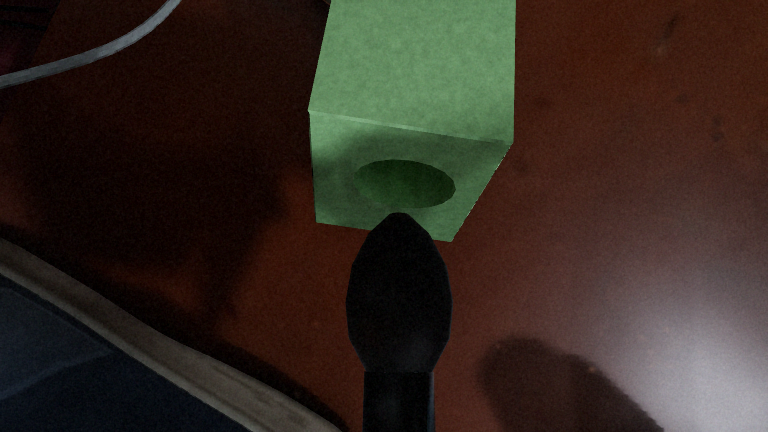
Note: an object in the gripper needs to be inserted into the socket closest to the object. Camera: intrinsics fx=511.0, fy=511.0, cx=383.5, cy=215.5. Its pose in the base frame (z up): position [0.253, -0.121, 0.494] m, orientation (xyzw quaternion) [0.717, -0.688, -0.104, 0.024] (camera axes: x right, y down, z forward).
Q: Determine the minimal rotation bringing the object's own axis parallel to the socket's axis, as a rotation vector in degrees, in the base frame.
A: [-3, 8, -5]
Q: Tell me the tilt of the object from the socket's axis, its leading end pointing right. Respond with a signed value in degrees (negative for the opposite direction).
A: -6
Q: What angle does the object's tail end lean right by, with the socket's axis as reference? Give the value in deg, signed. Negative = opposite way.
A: 6
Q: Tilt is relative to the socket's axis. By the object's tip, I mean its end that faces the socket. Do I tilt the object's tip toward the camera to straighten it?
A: No.
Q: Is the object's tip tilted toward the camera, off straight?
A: Yes.
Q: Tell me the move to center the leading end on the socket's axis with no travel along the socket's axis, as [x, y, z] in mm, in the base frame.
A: [-0.1, -0.4, -0.1]
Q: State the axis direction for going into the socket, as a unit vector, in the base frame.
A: [0.82, -0.03, -0.57]
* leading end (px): (398,215)
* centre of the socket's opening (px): (403,186)
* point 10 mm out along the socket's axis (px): (400,219)
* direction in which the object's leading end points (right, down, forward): [0.01, -0.96, 0.28]
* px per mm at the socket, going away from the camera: 1.7
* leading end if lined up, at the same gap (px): (400,215)
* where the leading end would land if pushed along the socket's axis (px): (402,185)
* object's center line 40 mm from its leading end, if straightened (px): (380,371)
